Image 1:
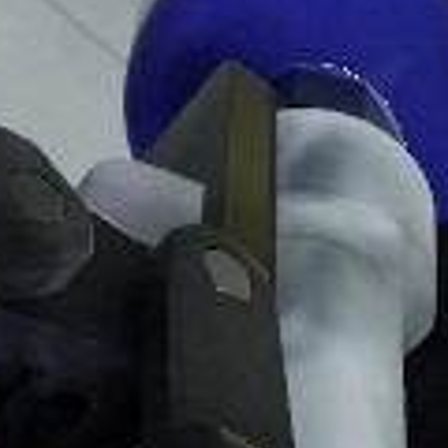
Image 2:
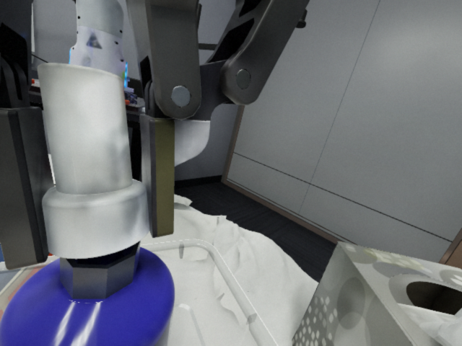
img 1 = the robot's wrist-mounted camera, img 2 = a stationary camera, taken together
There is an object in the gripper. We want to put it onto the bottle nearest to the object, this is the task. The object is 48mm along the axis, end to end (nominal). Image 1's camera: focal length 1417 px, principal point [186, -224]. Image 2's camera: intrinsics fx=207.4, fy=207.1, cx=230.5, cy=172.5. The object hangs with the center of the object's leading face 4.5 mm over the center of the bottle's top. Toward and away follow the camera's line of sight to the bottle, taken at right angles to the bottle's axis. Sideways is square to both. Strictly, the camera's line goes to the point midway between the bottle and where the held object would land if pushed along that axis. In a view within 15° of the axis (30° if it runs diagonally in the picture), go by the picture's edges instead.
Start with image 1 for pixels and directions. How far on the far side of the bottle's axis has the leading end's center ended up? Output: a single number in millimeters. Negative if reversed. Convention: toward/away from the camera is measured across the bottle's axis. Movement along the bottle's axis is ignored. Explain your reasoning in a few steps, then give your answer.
Image 1: leading end at [312, 208], bottle at [309, 192]
Image 2: leading end at [103, 233], bottle at [104, 243]
Let g be the gap along the axis, d the offset away from image 1's camera, and s the offset to the right in image 1
s ≈ 0.5 mm
In image 1 it looks 1.8 mm out along the axis: 0.43 g + 0.9 d = 1.8
In image 2 it looks 3.2 mm out along the axis: 0.78 g + 0.49 d - 0.38 s = 3.2
Solving: g = 4.4 mm, d = -0.1 mm
Answer: -0.1

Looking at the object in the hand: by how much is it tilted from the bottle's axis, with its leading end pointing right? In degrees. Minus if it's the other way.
+1

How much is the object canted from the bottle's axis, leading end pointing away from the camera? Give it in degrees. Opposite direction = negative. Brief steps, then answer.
Leading end at [312, 208]
30 mm back along its center line: [296, 404]
If it were straight, that would be at [305, 350]
The difference has a component of 59.1 px farther from the camera
At about 9.49 px/mm, that's 59.1 / 9.49 = 6.2 mm
Its rear end leans asin(6.2 / 30) = 12° that way, so its leading end points closer to the camera
Answer: -12
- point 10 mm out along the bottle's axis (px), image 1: [307, 231]
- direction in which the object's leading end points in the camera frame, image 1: [0.14, -0.36, 0.92]
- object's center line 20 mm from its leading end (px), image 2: [99, 172]
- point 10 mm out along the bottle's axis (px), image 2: [106, 217]
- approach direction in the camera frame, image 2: [-0.23, 0.93, 0.30]
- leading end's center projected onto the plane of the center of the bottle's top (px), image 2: [103, 244]
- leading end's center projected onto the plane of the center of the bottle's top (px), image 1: [313, 191]
